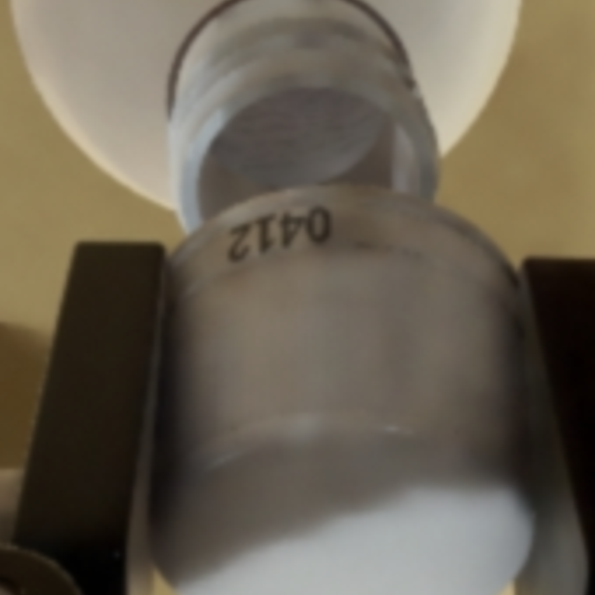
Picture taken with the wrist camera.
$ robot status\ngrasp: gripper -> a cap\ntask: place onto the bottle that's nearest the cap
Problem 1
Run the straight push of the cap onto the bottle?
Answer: No. Tilt the cap's back end 7.8 degrees right and 12.9 degrees to the near side, pivoting on its leading end. Shift the cap 2.0 mm to the near side. Then guide it straight on.
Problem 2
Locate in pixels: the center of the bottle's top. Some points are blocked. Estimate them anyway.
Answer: [309, 190]
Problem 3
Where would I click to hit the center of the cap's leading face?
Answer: [337, 323]
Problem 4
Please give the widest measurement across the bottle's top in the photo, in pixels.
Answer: 258
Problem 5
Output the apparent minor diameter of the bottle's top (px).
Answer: 227
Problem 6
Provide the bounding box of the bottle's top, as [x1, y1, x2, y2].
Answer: [179, 70, 436, 300]
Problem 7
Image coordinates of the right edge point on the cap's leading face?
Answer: [526, 305]
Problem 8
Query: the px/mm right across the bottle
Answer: 10.3
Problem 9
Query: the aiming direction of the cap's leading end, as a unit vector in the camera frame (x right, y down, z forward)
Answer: [-0.02, -0.73, 0.69]
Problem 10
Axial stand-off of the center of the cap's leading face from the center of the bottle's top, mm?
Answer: 20.8 mm
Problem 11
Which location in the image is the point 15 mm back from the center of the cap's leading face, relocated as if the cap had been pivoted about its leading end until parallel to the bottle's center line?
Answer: [358, 428]
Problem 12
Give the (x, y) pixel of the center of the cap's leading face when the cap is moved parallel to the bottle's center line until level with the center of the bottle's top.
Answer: [314, 208]
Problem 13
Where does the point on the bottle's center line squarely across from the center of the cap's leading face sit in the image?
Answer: [332, 304]
